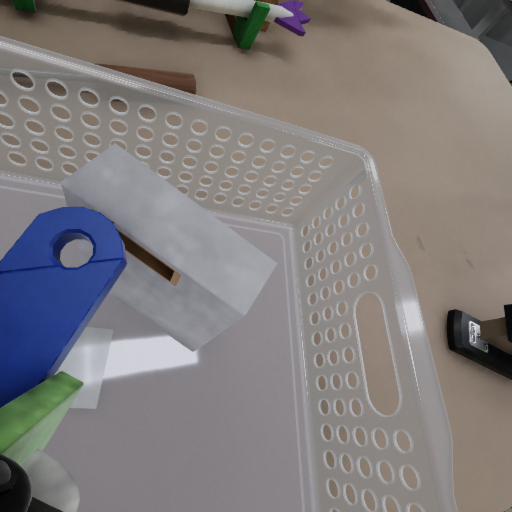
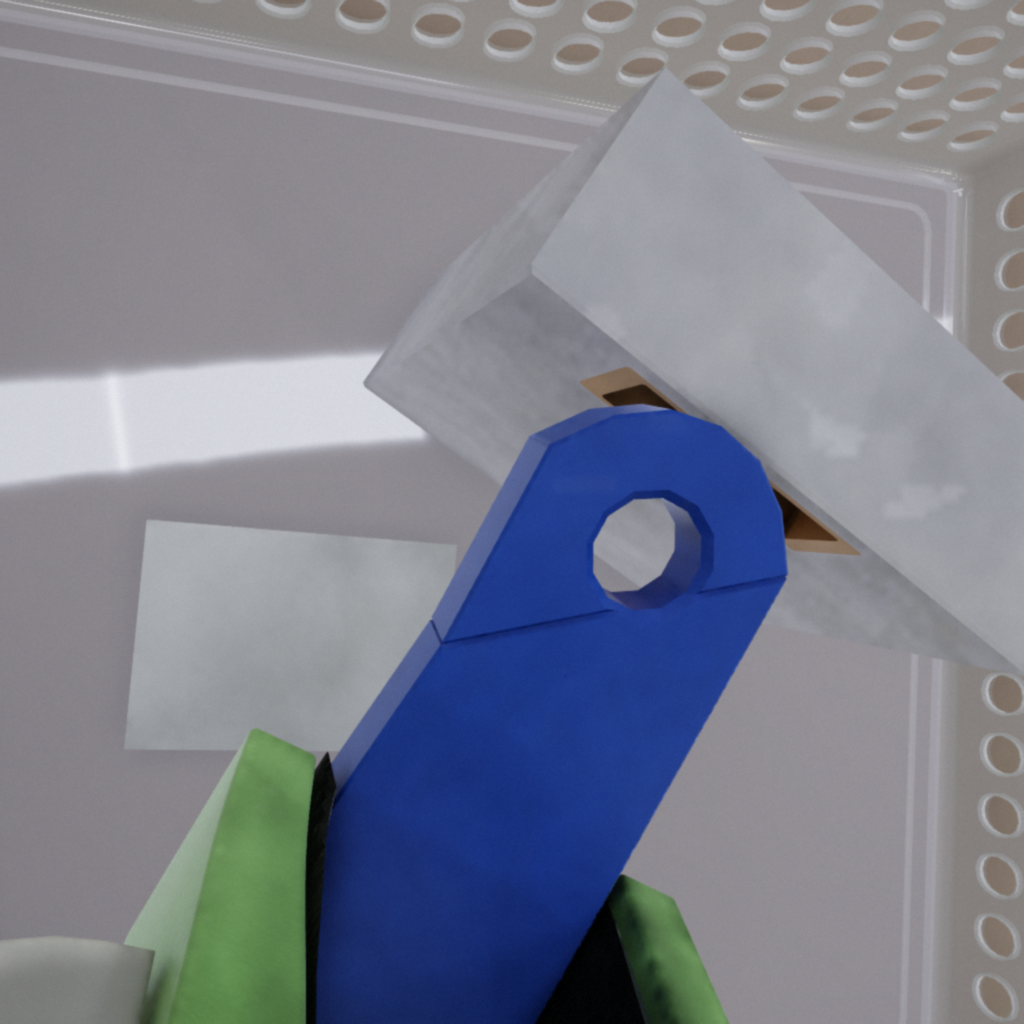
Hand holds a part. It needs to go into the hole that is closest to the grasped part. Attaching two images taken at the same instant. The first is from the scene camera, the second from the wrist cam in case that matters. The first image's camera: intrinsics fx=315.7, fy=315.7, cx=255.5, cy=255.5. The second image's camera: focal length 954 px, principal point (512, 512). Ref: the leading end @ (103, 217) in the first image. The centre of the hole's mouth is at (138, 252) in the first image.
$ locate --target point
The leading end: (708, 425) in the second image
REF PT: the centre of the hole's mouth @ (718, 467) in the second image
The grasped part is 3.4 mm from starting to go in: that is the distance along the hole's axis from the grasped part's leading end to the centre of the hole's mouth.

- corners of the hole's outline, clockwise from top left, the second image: (600, 395), (643, 383), (839, 541), (781, 538)
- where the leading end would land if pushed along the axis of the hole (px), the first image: (112, 210)
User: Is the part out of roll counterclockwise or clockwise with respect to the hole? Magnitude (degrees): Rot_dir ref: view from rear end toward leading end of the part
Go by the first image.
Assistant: counterclockwise, 1°
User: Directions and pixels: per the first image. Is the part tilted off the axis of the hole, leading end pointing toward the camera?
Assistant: yes
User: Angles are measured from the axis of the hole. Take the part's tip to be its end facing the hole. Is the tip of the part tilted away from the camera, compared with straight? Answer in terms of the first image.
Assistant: No
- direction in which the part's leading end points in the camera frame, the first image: [0.46, -0.82, 0.34]
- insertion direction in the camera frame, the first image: [0.47, -0.70, 0.53]
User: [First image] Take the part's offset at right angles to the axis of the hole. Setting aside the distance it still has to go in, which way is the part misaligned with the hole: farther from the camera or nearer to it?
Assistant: Nearer
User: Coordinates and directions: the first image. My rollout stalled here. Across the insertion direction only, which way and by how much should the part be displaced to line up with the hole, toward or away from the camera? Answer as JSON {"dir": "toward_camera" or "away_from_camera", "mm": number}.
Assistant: {"dir": "away_from_camera", "mm": 11}
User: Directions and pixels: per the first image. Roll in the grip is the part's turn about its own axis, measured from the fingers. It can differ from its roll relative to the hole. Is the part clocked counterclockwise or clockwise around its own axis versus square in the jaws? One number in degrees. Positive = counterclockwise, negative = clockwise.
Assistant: +1
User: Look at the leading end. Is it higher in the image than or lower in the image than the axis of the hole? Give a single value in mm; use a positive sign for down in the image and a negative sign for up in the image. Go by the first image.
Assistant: -14
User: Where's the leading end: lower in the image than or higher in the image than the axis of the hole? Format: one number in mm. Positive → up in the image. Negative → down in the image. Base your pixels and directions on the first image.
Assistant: +14
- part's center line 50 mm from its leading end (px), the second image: (409, 920)
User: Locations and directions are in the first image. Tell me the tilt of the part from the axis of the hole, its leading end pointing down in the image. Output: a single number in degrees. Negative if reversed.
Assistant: -9
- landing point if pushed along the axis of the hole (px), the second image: (727, 393)
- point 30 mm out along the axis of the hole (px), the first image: (66, 327)
